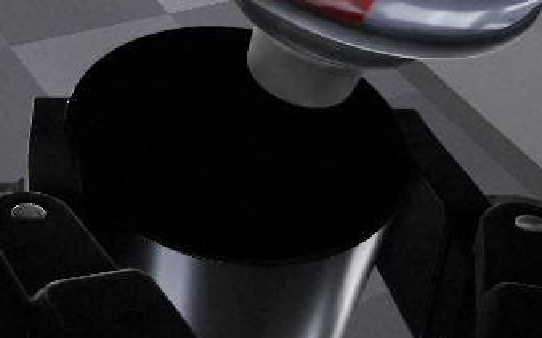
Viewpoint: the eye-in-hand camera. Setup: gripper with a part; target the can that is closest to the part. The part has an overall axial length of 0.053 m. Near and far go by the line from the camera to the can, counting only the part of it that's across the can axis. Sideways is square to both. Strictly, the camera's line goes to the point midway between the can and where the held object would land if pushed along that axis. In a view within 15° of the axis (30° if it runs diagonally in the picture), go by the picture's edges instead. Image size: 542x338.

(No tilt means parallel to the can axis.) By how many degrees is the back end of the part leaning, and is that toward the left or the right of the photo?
7°, toward the right.
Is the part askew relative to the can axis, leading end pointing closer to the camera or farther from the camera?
Closer
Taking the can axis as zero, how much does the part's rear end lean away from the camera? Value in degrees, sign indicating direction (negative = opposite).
4
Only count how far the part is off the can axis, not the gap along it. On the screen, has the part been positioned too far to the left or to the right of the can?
It has been positioned too far to the left.
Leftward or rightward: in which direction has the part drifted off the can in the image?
Leftward
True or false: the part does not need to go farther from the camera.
False
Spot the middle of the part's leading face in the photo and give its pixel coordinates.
(235, 130)
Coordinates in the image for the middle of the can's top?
(297, 74)
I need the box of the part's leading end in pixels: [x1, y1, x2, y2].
[63, 24, 411, 264]
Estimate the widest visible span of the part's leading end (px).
350
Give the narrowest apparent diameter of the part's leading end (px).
234
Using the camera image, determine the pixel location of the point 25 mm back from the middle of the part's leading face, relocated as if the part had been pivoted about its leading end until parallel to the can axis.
(191, 236)
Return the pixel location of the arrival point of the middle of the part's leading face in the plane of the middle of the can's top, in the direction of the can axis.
(250, 94)
